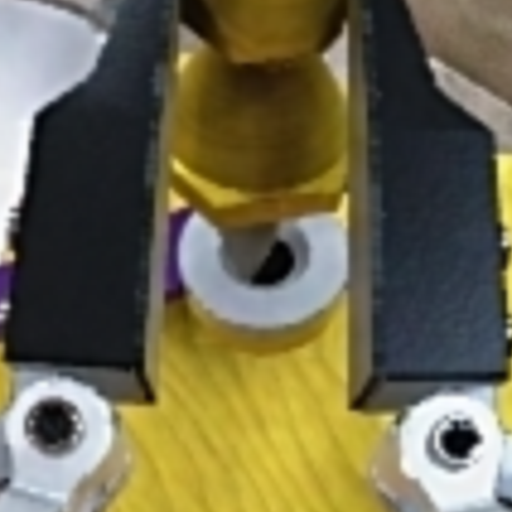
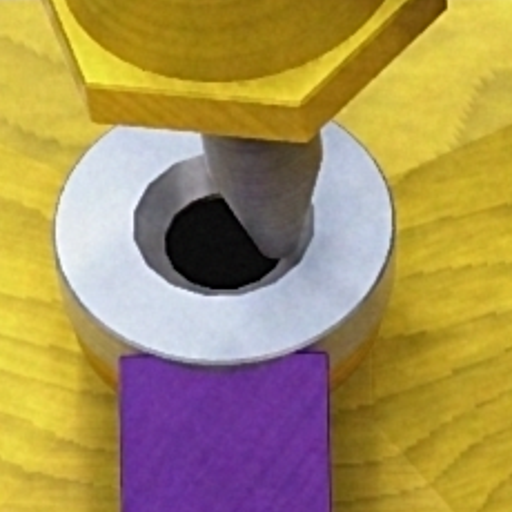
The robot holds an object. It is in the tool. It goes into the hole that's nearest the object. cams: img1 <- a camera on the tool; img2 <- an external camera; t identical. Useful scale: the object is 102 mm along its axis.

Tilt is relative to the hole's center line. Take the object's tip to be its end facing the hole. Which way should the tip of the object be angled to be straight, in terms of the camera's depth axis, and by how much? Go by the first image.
Away from the camera, 4°
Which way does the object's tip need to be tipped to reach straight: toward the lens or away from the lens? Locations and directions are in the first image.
Away from the lens, by 4°.
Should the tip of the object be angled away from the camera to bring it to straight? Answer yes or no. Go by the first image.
yes
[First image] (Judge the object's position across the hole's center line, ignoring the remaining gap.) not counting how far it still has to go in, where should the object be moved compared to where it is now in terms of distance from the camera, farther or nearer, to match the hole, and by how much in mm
farther, 4.6 mm
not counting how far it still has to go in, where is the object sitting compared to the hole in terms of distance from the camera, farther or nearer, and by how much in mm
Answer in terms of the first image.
nearer, 4.6 mm
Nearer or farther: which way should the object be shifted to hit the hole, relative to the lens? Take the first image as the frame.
Farther
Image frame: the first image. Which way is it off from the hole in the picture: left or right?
Left
